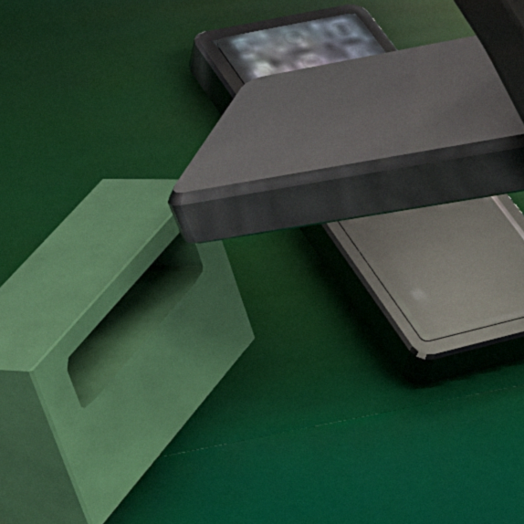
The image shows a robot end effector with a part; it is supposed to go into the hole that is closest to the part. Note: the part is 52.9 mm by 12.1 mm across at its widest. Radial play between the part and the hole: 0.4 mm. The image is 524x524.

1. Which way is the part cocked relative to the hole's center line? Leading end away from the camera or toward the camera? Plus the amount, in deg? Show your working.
If it were straight, the part would be seen about 56° from end-on
It's seen about 63° from end-on
Its back end leans 63 - 56 = 7° away from the camera, so its leading end points toward the camera
=> 7 deg toward

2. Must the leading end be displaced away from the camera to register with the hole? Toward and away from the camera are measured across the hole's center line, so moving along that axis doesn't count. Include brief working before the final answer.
Leading end at (211, 160), hole at (137, 315)
Gap along the axis ≈ 20.8 mm
Pushed straight in, it lands at (130, 160)
Its miss has a component of 10.1 px toward the camera
Scale that way ≈ 2.69 px/mm
Offset = 10.1 / 2.69 = 3.8 mm
=> yes

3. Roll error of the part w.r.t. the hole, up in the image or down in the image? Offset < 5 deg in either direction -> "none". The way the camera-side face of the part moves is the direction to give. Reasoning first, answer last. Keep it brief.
Across its leading end, its midline runs from (202, 137) to (221, 184)
Matched to the hole, that would run from (201, 137) to (221, 183)
So it's rolled about 1° up in the image
=> none

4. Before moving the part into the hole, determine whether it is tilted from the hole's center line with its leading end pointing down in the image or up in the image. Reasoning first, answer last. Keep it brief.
Leading end at (211, 160)
50 mm back along its center line: (430, 121)
If it were straight, that would be at (420, 161)
The difference has a component of 40.6 px up in the image
At about 5.02 px/mm, that's 40.6 / 5.02 = 8.1 mm
Its back end leans asin(8.1 / 50) = 9° that way, so its leading end points down in the image
=> down

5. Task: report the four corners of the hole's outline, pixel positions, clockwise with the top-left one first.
(188, 222), (204, 271), (83, 412), (64, 362)

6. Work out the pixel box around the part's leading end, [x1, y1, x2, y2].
[160, 80, 259, 245]

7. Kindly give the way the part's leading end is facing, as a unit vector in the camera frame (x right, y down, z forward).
[-0.87, 0.12, 0.47]

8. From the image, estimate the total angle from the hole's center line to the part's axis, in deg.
11
